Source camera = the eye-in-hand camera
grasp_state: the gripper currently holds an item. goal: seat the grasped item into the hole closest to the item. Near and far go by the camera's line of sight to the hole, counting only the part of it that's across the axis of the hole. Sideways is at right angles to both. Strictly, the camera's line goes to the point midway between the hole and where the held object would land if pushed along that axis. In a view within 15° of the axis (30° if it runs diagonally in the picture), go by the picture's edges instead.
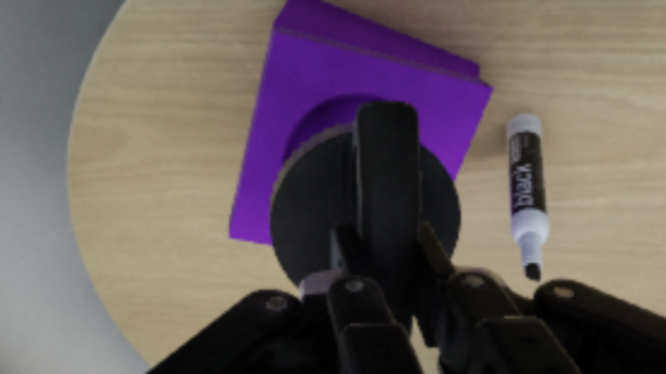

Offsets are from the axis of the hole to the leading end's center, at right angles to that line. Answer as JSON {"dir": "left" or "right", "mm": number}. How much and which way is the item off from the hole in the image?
{"dir": "left", "mm": 6}
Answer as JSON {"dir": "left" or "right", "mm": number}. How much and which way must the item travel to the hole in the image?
{"dir": "right", "mm": 6}
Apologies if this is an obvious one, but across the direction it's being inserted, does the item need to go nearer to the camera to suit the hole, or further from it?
further
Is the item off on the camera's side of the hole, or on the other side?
the camera's side
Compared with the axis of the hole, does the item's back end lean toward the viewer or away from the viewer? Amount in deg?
Toward, 11.5°
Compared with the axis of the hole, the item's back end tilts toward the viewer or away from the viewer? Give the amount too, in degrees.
Toward, 11.5°
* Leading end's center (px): (358, 210)
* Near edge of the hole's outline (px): (325, 100)
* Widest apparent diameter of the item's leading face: 178 px
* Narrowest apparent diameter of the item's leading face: 168 px
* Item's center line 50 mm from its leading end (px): (380, 256)
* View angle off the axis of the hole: 25.0°
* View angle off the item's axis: 18.1°
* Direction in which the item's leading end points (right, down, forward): [-0.05, -0.33, 0.94]
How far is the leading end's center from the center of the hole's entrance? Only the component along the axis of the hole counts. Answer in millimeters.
Unclear at this size: probably 54 to 84 mm. A closer look would help.
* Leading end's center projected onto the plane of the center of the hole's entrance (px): (330, 143)
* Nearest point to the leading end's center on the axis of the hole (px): (385, 233)
